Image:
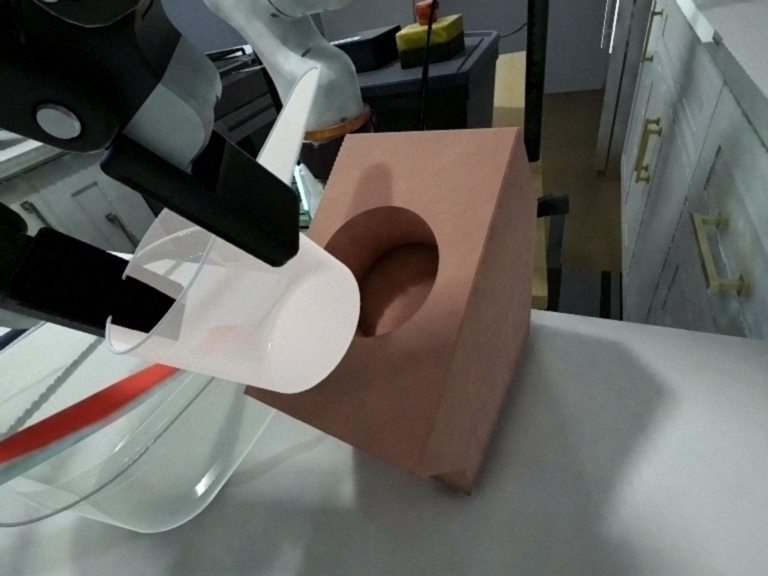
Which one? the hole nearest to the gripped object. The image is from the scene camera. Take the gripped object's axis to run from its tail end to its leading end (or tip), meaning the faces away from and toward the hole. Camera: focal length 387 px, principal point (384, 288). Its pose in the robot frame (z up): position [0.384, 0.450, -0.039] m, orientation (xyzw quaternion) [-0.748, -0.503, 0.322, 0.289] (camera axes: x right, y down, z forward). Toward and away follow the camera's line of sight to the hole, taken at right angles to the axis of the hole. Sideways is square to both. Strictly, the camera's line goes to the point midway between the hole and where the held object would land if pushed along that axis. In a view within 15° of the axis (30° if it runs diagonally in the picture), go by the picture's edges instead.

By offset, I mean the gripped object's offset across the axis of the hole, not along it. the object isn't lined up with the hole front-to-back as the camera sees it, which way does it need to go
forward, toward the camera
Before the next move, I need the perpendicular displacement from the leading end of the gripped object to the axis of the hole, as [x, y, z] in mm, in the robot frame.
[-6.8, 22.0, 12.8]
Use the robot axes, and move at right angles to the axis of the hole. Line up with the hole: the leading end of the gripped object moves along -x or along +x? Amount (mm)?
-x, 7 mm
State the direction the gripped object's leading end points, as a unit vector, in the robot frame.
[-0.12, 0.50, -0.86]
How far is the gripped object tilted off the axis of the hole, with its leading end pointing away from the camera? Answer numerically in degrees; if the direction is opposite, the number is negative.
-13
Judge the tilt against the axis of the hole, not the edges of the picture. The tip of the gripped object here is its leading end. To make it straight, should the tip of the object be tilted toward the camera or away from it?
The tip should be tilted 13° away from the camera.
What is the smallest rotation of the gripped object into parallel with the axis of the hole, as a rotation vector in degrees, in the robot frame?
[-5, 10, 7]
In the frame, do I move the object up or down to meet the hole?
up
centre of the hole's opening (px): (371, 268)
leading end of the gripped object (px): (311, 325)
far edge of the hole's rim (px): (325, 245)
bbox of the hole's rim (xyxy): [314, 205, 438, 337]
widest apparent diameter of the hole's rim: 141 px
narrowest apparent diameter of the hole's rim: 113 px
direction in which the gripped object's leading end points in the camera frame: [0.60, 0.41, 0.68]
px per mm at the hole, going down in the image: 3.0
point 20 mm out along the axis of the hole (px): (339, 242)
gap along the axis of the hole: 6 mm
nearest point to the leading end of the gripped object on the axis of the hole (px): (362, 260)
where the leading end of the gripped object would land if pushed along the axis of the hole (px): (323, 330)
